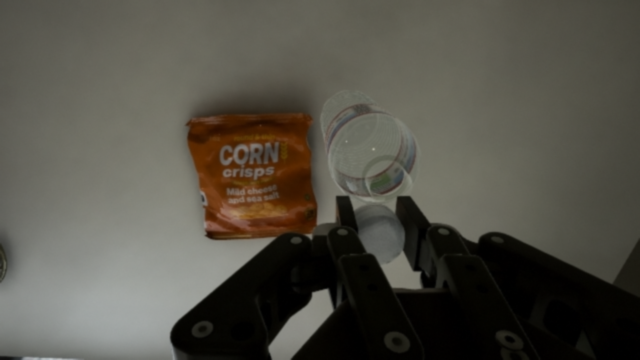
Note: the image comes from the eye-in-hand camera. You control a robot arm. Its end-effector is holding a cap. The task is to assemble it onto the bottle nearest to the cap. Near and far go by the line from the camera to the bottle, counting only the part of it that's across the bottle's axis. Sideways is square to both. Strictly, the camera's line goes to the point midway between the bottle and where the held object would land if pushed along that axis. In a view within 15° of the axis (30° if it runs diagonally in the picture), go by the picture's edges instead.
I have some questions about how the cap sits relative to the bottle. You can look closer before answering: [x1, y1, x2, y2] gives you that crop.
[280, 120, 440, 280]
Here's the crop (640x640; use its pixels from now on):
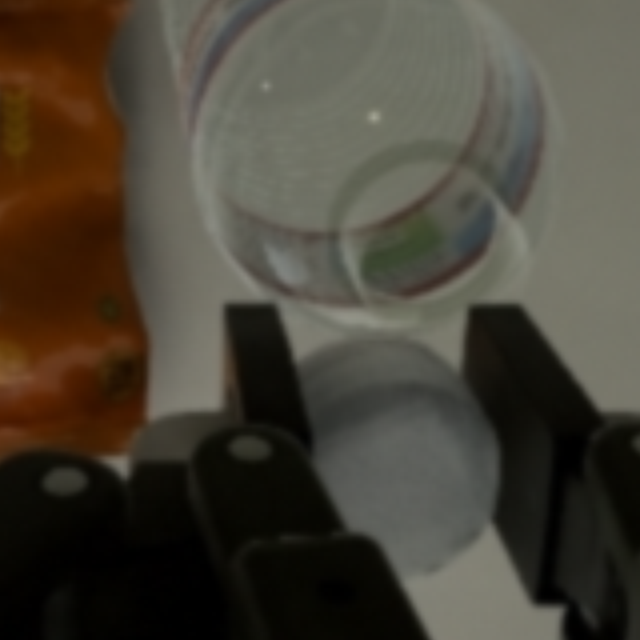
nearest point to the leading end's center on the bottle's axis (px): (487, 339)
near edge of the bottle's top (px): (384, 153)
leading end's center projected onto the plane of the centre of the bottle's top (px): (324, 318)

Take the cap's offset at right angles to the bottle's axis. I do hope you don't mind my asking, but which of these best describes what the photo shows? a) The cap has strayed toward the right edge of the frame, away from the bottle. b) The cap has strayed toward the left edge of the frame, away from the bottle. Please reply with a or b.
b
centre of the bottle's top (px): (422, 235)
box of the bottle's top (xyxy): [326, 143, 518, 323]
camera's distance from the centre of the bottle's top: 20.0 cm
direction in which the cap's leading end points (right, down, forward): [-0.05, -0.29, 0.95]
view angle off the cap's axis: 28 degrees
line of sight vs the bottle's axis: 26 degrees
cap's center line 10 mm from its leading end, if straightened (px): (384, 476)
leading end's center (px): (368, 434)

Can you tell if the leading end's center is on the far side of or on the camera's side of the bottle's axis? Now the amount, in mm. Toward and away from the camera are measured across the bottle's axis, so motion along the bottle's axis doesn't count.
5.6 mm to the far side

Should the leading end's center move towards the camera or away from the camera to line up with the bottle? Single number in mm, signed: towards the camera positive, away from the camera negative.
5.6

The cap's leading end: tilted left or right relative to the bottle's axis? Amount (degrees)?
2 degrees left
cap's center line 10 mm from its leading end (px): (384, 469)
